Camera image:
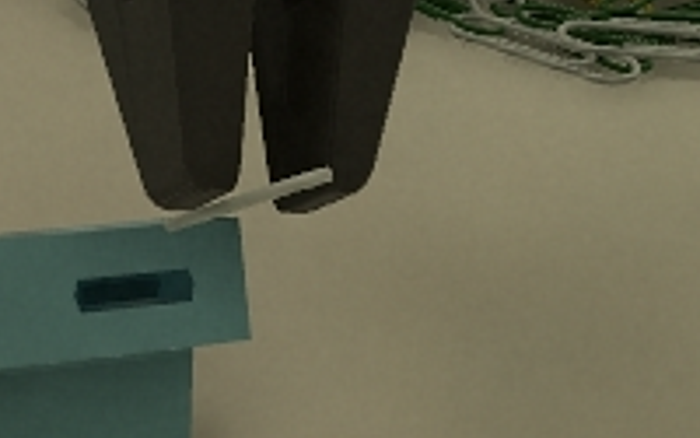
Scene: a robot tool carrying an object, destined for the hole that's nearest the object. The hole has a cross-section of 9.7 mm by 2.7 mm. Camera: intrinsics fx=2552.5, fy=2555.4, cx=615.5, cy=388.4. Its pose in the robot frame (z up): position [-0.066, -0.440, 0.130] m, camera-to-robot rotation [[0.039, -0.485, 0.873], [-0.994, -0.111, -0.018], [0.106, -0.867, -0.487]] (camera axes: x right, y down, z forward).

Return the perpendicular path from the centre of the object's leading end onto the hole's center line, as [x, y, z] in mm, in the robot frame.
[-4.5, 3.8, -4.9]
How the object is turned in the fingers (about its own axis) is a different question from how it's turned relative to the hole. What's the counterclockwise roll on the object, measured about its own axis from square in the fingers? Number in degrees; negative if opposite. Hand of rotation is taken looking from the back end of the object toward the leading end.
18
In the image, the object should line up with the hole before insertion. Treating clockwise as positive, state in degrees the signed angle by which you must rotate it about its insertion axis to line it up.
+12°
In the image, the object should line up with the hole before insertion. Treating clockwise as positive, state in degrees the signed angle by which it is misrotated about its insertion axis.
-12°
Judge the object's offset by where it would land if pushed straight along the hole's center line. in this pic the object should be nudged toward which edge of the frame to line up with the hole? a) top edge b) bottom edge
b
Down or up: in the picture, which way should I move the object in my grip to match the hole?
down
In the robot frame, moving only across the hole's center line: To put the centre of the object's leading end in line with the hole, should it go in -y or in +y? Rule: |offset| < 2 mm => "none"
+y
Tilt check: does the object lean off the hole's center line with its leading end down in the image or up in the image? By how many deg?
Down, 5°
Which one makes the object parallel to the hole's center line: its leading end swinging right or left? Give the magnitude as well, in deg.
0°
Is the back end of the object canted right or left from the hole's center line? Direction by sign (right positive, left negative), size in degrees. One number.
0
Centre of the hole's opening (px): [135, 290]
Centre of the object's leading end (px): [198, 216]
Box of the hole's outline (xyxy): [74, 269, 194, 312]
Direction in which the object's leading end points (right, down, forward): [-0.41, 0.03, 0.91]
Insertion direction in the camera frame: [-0.42, -0.06, 0.91]
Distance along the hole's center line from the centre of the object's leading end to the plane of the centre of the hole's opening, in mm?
Can't tell exactly when looking along the axis: about 0 to 19 mm. A side view would settle it.
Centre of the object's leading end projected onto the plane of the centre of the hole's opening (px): [194, 216]
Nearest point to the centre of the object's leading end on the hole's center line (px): [138, 291]
